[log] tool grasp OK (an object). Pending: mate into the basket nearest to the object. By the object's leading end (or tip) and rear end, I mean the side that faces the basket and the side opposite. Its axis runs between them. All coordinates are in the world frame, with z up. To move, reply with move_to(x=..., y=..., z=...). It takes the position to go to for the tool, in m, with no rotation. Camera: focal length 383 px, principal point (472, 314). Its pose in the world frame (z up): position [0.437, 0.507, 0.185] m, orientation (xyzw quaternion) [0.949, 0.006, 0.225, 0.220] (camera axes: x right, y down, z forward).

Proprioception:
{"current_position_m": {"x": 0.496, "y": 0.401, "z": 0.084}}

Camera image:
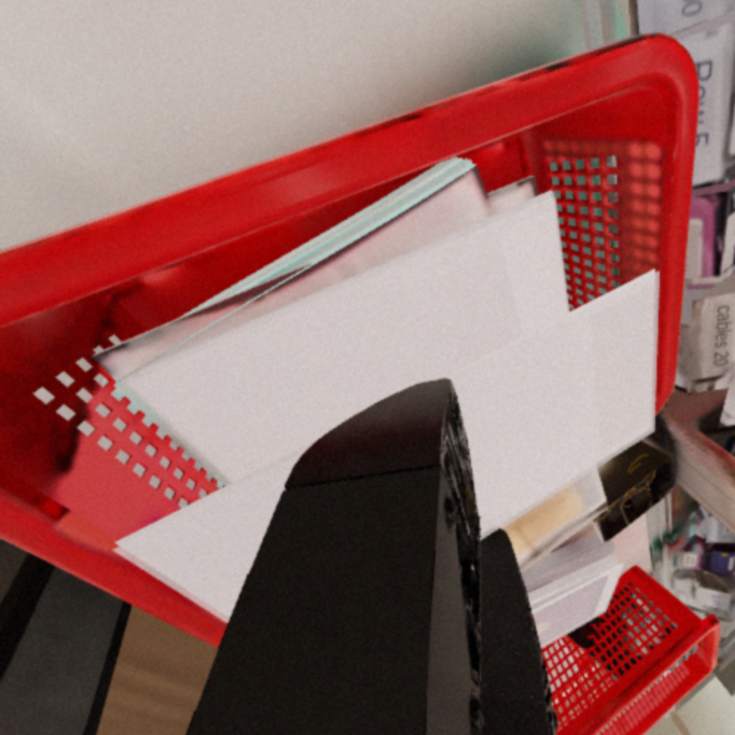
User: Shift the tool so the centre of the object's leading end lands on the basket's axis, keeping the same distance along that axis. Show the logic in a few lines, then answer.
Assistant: Now at {"x": 0.496, "y": 0.401, "z": 0.084}
Move by {"x": -0.002, "y": 0.017, "z": 0.000}
x: 0.496 - 0.002 = 0.494
y: 0.401 + 0.017 = 0.418
z: 0.084 + 0.000 = 0.084
Answer: move_to(x=0.494, y=0.418, z=0.084)
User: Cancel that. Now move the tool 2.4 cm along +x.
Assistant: move_to(x=0.520, y=0.401, z=0.084)
